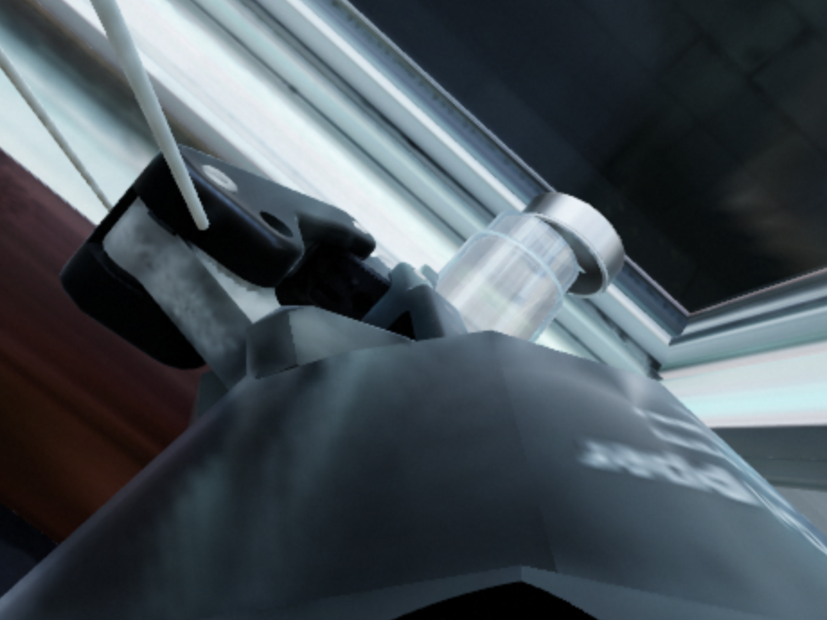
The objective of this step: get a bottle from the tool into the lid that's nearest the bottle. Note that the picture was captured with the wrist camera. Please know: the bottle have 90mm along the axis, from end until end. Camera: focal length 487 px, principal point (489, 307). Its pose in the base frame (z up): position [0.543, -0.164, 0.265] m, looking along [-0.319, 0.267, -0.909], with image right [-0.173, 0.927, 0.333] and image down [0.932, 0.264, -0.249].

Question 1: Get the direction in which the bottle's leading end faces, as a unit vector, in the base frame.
[-0.89, 0.45, 0.06]
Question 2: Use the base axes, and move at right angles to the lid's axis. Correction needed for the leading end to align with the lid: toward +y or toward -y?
+y
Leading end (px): (535, 249)
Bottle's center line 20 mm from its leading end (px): (505, 286)
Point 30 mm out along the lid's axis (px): (511, 315)
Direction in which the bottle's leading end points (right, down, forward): [0.59, -0.72, 0.35]
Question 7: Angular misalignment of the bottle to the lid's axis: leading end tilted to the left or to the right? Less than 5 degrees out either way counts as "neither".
neither
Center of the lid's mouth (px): (556, 258)
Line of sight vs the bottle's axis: 61 degrees
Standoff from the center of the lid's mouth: 3 mm
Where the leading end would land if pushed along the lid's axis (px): (539, 244)
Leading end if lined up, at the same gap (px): (552, 263)
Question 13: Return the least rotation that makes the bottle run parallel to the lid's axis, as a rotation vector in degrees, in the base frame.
[0, 1, 0]
